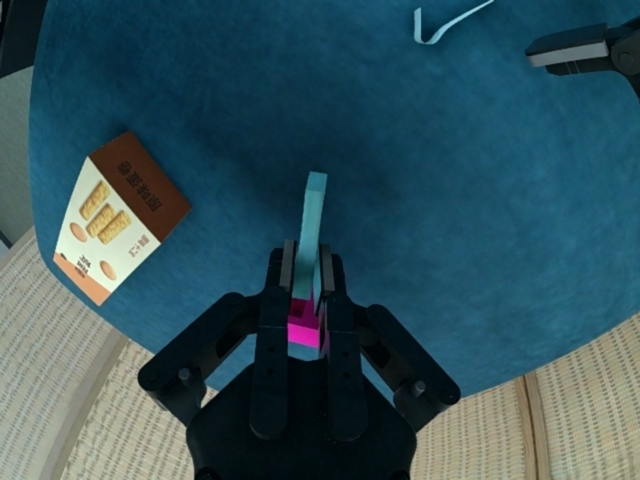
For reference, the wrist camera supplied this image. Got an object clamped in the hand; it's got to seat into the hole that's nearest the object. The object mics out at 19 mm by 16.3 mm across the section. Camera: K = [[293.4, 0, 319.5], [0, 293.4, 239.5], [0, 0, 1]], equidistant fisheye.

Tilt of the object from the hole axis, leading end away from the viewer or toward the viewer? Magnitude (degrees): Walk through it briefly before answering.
If it were straight, the object would be seen about 40° from end-on
It's seen about 41° from end-on
Its tail end leans 41 - 40 = 1° away from the viewer, so its leading end points toward the viewer
So: Toward, 1 deg

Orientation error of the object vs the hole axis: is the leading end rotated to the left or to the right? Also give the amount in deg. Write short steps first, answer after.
Leading end at [298, 286]
50 mm back along its center line: [307, 224]
If it were straight, that would be at [306, 224]
The difference has a component of 0.8 px to the right
At about 1.91 px/mm, that's 0.8 / 1.91 = 0.4 mm
Its tail end leans asin(0.4 / 50) = 0° that way
So: 0 deg

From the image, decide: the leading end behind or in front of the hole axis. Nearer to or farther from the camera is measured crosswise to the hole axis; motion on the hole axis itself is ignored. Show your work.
Leading end at [298, 286], hole at [293, 305]
Gap along the axis ≈ 32.4 mm
Pushed straight in, it lands at [295, 315]
Its miss has a component of 10.2 px toward the viewer
Scale that way ≈ 1.1 px/mm
Offset = 10.2 / 1.1 = 9.3 mm
So: In front
